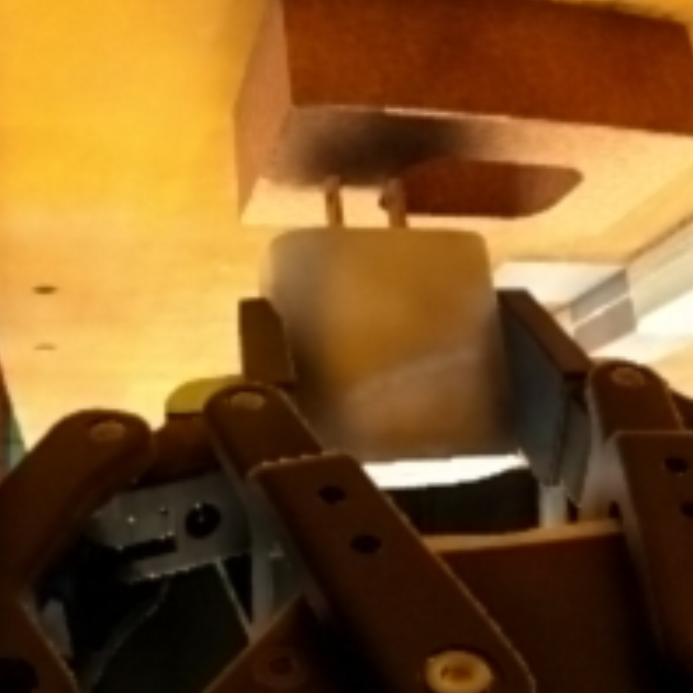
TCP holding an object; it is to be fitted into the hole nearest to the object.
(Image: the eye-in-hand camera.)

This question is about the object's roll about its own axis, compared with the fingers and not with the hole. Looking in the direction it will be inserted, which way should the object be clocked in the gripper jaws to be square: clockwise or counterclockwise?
Counterclockwise
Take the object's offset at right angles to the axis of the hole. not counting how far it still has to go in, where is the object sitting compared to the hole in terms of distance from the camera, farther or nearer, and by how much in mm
nearer, 21.5 mm
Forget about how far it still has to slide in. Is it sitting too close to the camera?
Yes
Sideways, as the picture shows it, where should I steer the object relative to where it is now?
Further right
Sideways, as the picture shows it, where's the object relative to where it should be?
Too far left
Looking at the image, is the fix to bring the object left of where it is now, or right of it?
The fix is to bring it right.
